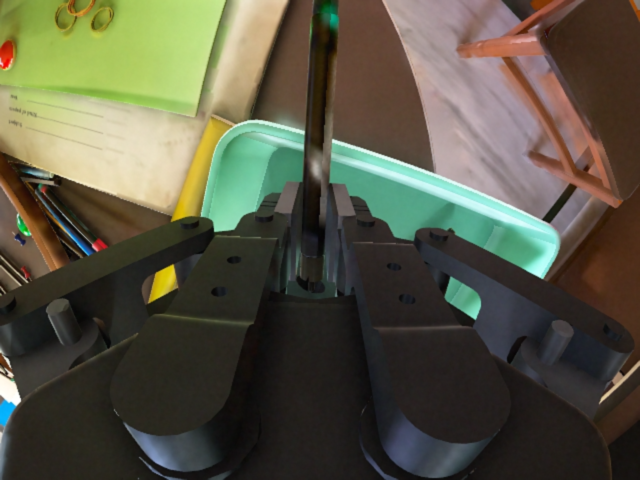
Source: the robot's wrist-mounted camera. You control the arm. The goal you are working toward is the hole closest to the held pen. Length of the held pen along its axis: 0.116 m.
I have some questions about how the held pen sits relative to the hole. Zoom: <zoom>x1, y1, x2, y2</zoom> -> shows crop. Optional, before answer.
<zoom>250, 180, 400, 330</zoom>
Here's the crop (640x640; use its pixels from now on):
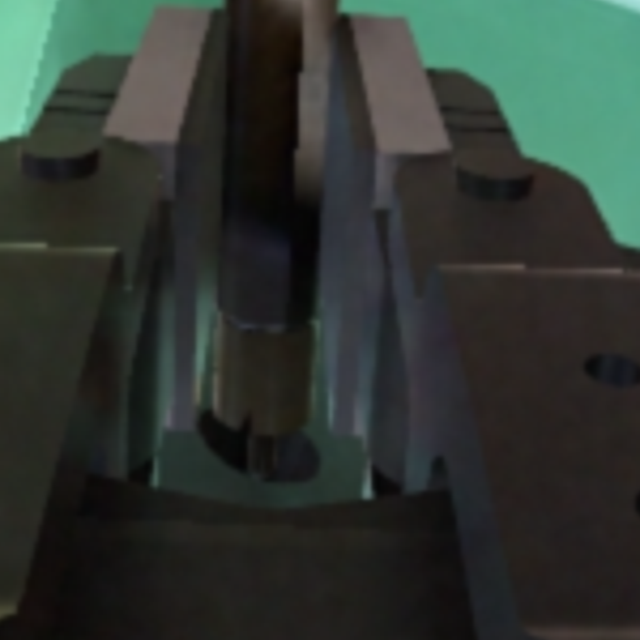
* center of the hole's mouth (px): (259, 443)
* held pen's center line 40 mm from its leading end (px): (280, 80)
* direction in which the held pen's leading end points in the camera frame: [-0.05, 0.93, 0.36]
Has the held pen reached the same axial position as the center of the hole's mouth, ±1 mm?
yes
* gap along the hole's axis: 0.8 mm
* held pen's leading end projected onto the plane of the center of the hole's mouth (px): (258, 483)
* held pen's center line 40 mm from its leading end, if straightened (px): (403, 115)
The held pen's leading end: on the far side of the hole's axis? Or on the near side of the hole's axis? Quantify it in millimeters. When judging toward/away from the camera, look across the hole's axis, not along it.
near side, 6.8 mm
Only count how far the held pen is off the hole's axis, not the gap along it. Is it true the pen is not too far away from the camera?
Yes
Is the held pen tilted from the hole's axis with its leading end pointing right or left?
right
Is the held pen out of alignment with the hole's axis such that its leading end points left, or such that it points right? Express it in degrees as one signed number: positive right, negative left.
16
